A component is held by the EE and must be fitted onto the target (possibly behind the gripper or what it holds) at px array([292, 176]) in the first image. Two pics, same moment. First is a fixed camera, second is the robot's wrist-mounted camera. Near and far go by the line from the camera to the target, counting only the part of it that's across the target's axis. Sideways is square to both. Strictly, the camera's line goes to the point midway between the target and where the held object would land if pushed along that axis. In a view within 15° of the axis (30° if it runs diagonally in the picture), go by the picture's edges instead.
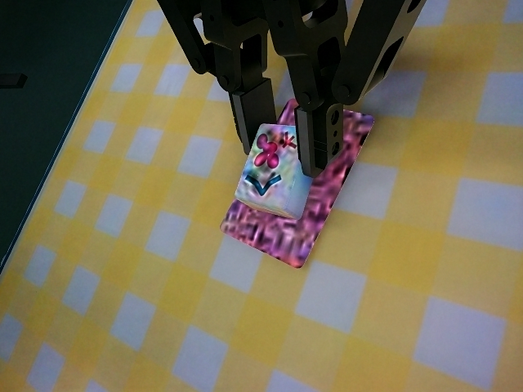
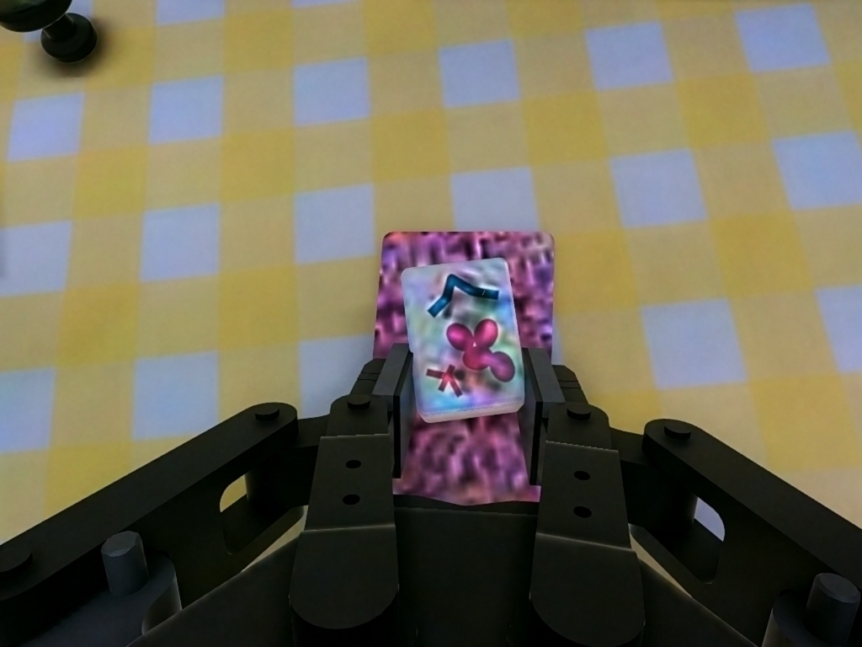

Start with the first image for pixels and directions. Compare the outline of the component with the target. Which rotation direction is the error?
Counterclockwise
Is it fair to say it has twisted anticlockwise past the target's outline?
Yes
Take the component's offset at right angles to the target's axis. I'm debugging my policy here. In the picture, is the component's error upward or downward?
Downward
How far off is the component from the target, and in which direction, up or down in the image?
2.3 mm down
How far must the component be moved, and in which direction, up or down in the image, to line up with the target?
2.3 mm up
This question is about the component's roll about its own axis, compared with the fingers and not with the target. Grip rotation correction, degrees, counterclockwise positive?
-9°
